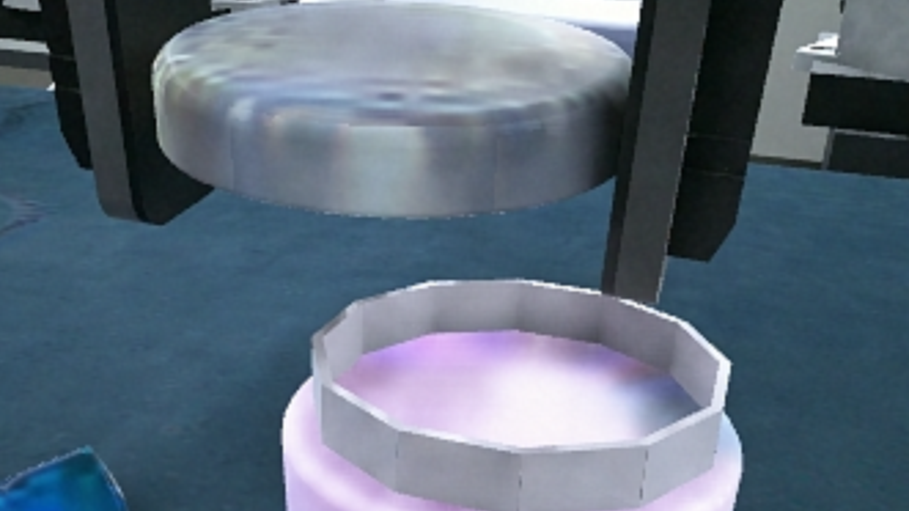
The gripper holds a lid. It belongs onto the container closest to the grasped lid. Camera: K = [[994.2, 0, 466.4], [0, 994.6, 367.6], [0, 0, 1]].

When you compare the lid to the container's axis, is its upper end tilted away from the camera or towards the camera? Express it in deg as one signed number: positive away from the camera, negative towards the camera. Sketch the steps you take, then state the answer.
If it were straight, the lid would be seen about 78° from end-on
It's seen about 73° from end-on
Its upper end leans 78 - 73 = 5° towards the camera, so its leading end points away from the camera
So: -5
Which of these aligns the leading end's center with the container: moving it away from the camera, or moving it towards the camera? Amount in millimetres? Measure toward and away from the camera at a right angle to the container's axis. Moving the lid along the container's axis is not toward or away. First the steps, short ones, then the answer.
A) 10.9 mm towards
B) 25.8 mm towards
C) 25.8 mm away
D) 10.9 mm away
Leading end at [400, 130], container at [520, 349]
Gap along the axis ≈ 25.1 mm
Pushed straight on, it lands at [396, 312]
Its miss has a component of 31.3 px away from the camera
Scale that way ≈ 2.87 px/mm
Offset = 31.3 / 2.87 = 10.9 mm
So: A
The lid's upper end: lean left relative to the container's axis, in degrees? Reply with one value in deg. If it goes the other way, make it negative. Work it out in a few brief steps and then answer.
Leading end at [400, 130]
10 mm back along its center line: [400, 51]
If it were straight, that would be at [401, 50]
The difference has a component of 0.4 px left
At about 8.06 px/mm, that's 0.4 / 8.06 = 0.0 mm
Its upper end leans asin(0.0 / 10) = 0° that way
So: 0
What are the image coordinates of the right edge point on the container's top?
[727, 359]
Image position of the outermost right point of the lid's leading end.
[634, 141]
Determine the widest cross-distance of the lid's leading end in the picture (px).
470 px
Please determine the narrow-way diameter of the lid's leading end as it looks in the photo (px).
148 px
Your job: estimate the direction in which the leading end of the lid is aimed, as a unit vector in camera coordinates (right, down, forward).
[-0.04, 0.86, 0.51]
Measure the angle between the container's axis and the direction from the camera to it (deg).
66 degrees
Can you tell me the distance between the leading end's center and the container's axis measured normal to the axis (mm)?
20.1 mm
